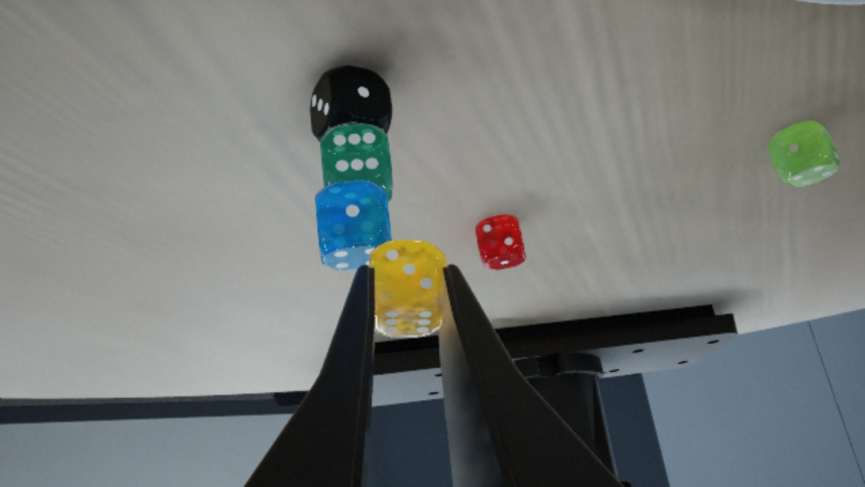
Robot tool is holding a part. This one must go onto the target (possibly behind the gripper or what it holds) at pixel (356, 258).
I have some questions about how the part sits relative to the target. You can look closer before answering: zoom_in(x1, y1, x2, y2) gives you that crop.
zoom_in(250, 120, 560, 430)
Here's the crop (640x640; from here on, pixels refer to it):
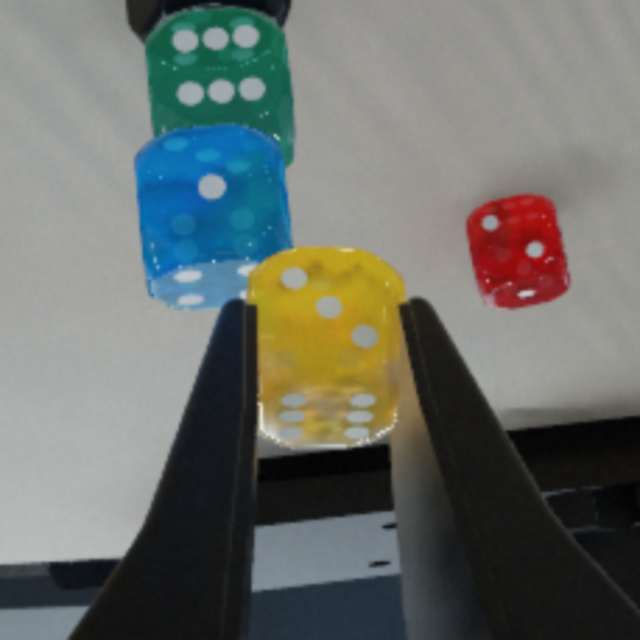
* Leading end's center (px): (321, 283)
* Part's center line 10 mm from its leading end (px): (324, 377)
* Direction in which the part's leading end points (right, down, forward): [-0.05, -0.83, 0.56]
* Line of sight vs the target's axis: 68°
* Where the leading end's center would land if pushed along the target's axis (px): (318, 260)
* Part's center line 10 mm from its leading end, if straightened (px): (335, 385)
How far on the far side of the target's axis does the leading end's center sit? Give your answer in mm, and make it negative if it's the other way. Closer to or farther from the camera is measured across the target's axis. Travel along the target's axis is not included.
-3.1
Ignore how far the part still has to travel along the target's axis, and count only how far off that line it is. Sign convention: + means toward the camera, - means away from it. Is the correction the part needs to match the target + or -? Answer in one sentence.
The correction is -.
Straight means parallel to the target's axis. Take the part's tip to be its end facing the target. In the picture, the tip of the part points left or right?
right
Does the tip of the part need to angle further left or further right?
Further left
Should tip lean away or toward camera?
toward
